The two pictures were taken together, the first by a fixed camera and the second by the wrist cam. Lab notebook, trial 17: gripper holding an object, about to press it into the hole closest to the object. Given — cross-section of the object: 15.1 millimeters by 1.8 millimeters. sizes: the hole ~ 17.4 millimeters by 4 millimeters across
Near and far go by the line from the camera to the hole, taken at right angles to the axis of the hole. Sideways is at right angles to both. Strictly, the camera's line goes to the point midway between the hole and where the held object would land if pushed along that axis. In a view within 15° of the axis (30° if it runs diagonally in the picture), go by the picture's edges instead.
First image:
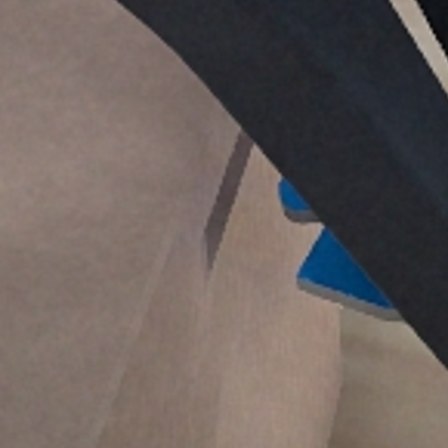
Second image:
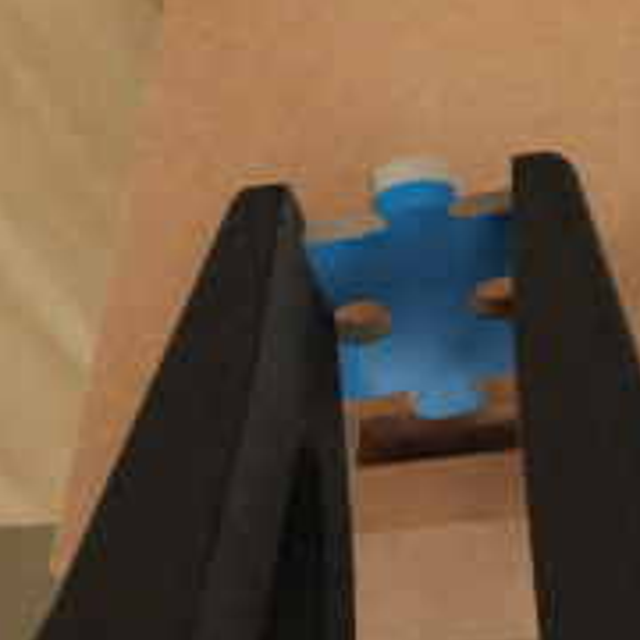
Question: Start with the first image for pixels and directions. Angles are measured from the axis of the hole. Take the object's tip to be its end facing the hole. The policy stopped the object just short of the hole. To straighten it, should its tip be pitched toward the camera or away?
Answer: Its tip should be pitched toward the camera.

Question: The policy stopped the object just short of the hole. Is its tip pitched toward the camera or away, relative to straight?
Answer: Its tip is pitched away from the camera.

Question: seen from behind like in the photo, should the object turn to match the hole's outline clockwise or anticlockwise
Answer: clockwise

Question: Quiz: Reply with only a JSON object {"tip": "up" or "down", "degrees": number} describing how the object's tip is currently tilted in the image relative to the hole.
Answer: {"tip": "up", "degrees": 12}
